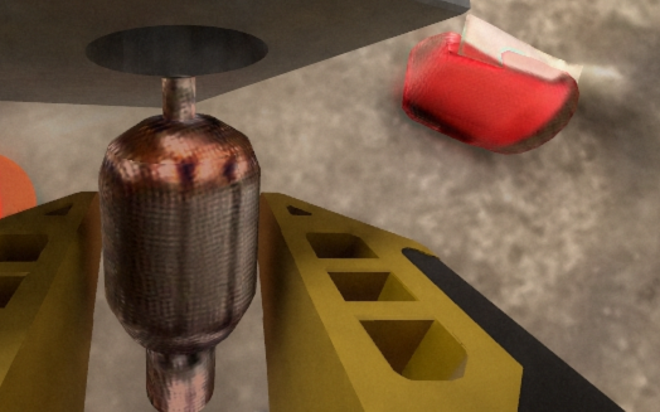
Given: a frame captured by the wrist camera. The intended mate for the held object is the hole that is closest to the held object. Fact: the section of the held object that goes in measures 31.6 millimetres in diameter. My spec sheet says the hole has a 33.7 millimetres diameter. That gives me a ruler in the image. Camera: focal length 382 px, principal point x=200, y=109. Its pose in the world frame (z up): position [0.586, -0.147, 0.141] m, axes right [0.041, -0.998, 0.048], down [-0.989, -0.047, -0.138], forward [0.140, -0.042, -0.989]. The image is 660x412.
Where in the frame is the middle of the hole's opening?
x=177, y=56
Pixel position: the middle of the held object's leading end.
x=178, y=76
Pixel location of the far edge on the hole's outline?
x=178, y=76
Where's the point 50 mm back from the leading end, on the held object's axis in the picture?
x=179, y=289
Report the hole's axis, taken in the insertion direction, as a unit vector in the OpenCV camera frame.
[-0.03, -0.99, 0.14]
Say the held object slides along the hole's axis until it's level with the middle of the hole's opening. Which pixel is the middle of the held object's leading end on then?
x=178, y=65
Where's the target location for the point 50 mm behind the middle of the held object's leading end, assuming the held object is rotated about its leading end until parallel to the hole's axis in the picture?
x=183, y=336
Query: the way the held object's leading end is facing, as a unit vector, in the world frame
[0.94, 0.05, 0.34]
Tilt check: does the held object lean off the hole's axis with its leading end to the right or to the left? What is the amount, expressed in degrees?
right, 1°
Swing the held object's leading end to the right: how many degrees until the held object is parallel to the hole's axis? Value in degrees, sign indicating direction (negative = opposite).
-1
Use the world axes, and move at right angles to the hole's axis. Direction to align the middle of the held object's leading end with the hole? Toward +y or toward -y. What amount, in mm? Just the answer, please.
0 mm
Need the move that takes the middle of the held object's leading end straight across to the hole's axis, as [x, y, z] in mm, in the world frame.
[0.0, 0.1, 6.7]
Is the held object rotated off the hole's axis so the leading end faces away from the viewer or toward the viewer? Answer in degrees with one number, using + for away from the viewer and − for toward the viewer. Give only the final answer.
-20
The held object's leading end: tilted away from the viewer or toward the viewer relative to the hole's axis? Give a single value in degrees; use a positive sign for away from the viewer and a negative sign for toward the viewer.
-20
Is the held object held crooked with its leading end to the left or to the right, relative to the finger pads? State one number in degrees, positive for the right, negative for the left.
-1
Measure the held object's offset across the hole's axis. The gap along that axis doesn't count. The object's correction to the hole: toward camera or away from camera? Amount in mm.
Toward camera, 7 mm.
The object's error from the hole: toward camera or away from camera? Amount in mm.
Away from camera, 7 mm.
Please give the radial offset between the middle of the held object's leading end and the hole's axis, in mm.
7 mm
